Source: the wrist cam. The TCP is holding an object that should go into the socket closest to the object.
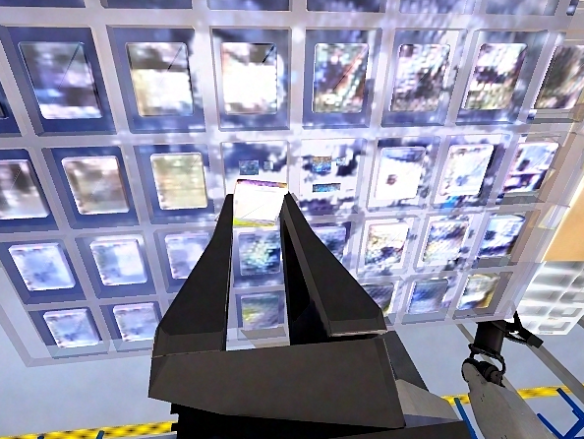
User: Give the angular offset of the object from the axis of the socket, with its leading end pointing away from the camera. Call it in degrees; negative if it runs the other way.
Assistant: -21.9
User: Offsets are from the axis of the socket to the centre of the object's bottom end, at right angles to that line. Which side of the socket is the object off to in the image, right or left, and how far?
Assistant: Left, 0.9 mm
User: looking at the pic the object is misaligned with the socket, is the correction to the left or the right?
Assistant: to the right
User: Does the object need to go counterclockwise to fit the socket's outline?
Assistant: Yes
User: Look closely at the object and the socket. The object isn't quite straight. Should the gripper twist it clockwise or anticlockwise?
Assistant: anticlockwise
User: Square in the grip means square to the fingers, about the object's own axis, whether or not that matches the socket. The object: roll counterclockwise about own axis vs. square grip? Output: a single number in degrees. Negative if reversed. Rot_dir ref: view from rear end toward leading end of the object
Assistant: -6.6
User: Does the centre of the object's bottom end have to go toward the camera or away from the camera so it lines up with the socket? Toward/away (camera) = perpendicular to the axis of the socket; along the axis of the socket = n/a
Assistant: toward
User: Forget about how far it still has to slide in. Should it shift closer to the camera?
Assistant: Yes
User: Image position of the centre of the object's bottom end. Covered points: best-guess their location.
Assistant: [256, 200]
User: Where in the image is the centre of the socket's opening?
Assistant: [256, 182]
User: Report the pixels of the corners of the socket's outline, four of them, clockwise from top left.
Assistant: [219, 142], [290, 140], [288, 217], [226, 220]
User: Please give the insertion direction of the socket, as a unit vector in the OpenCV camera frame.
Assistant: [-0.11, -0.43, 0.90]
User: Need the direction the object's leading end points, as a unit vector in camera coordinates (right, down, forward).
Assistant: [-0.11, -0.74, 0.67]
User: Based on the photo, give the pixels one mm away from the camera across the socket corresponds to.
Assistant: 1.7
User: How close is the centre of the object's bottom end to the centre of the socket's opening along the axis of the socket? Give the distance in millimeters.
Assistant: 8.6 mm
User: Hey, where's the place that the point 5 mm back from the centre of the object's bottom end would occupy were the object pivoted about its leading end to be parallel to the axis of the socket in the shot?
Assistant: [257, 205]
